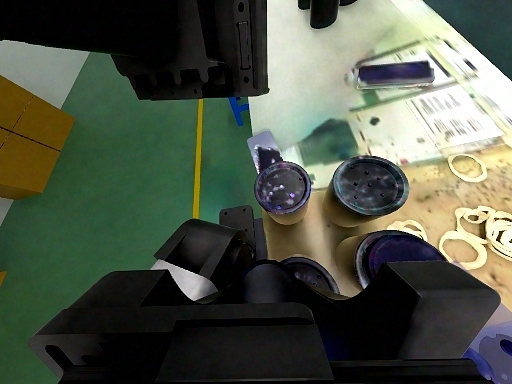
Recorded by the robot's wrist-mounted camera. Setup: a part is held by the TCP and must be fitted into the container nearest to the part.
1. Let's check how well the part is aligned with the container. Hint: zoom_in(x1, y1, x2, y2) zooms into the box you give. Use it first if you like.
zoom_in(180, 170, 380, 370)
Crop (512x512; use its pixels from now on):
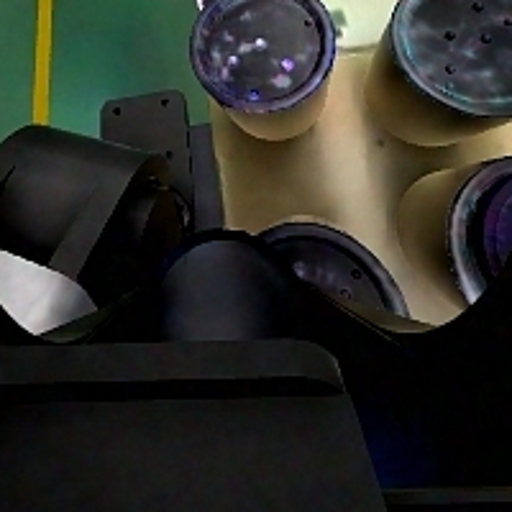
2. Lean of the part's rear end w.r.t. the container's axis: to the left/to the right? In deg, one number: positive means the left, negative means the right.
-13
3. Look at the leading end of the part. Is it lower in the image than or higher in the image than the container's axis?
Higher
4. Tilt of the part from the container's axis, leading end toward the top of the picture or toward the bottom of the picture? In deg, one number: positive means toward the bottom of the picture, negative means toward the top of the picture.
1
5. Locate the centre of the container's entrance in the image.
(310, 325)
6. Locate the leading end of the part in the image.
(225, 311)
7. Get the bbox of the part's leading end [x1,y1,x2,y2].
[148, 227, 302, 407]
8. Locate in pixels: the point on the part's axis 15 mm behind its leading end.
(226, 321)
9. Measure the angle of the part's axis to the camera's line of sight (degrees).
12°
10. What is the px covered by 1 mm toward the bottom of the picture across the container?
3.1
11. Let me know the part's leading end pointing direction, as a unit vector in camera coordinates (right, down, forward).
[0.04, 0.37, 0.93]
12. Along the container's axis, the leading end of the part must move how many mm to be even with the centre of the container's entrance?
Can't tell exactly when looking along the axis: probably 0 to 13 mm. A side view would settle it.
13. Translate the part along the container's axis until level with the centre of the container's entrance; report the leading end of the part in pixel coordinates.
(229, 304)
